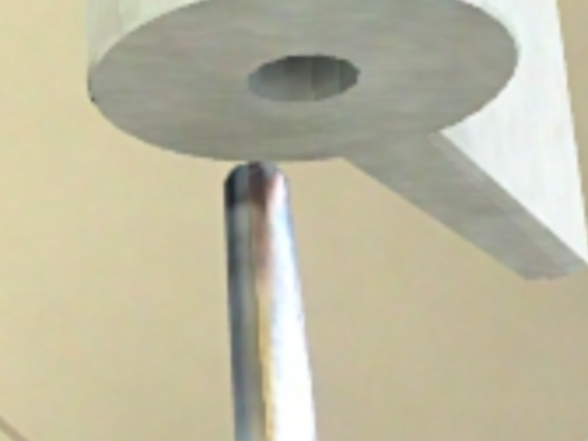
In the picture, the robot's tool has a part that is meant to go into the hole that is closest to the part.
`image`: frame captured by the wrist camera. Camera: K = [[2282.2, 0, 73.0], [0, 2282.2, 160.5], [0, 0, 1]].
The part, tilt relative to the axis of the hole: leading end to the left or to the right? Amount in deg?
0°
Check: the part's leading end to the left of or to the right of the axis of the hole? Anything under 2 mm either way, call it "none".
left
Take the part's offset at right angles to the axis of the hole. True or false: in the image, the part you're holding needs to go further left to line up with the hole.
False
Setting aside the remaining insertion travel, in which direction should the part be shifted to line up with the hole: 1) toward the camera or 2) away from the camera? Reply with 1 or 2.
1
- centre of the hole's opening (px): [302, 79]
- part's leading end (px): [254, 167]
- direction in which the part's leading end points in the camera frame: [-0.04, -0.92, 0.39]
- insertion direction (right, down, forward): [-0.03, -0.92, 0.39]
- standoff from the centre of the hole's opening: 5.6 mm
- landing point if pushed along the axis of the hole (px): [250, 119]
